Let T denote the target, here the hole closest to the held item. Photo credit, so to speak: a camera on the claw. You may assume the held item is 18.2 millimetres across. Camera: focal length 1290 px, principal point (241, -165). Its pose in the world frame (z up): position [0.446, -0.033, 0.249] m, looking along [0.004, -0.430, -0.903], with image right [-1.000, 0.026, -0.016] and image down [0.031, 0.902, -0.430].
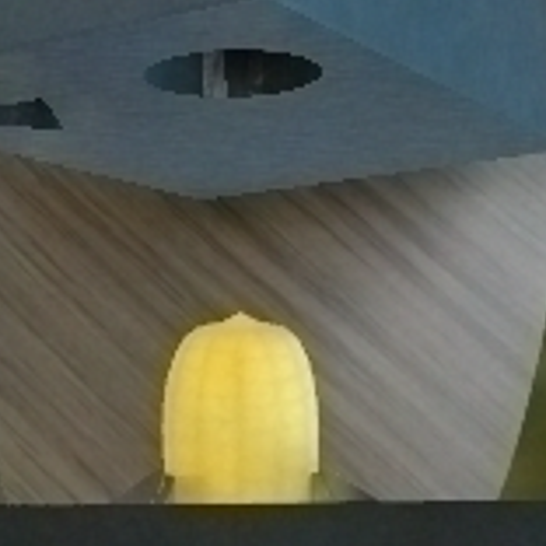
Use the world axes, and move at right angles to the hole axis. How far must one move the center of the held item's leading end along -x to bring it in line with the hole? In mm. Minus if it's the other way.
-0.1
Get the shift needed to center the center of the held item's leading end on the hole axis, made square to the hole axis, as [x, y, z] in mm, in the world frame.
[0.1, 0.0, 2.8]
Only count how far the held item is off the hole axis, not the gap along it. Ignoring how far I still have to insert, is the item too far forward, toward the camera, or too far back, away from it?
It's too far back.
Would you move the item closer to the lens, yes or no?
Yes
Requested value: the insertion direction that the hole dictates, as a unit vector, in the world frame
[0.00, -1.00, 0.00]
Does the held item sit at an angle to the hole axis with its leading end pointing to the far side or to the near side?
near side
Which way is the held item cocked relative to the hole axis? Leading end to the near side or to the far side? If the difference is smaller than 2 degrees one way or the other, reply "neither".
near side
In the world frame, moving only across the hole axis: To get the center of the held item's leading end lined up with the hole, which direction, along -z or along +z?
+z
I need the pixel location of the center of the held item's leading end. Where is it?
(239, 312)
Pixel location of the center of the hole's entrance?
(232, 75)
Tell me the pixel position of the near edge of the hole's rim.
(232, 49)
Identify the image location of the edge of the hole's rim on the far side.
(233, 97)
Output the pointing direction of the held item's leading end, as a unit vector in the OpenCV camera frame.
[-0.01, -0.97, 0.23]
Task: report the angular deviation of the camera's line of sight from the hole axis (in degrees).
75 degrees
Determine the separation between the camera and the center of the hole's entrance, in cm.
16.6 cm
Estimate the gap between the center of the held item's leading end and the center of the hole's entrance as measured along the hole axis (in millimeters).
28.0 mm
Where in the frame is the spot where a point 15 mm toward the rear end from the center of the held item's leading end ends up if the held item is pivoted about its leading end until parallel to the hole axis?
(242, 451)
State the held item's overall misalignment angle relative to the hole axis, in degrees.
12 degrees
